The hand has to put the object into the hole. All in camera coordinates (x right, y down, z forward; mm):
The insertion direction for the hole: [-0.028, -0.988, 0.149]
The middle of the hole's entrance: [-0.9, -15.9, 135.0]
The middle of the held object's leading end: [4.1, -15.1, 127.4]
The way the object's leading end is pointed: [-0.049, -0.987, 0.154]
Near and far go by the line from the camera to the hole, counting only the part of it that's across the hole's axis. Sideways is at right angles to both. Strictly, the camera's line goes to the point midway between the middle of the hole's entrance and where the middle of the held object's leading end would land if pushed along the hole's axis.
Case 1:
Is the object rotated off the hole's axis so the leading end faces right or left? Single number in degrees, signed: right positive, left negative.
-1

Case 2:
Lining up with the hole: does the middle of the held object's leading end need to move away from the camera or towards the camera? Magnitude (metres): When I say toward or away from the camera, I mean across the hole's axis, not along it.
away, 0.007 m

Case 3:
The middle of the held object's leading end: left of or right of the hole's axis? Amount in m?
right, 0.005 m

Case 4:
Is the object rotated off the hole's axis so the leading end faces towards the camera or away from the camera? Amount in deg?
0 deg
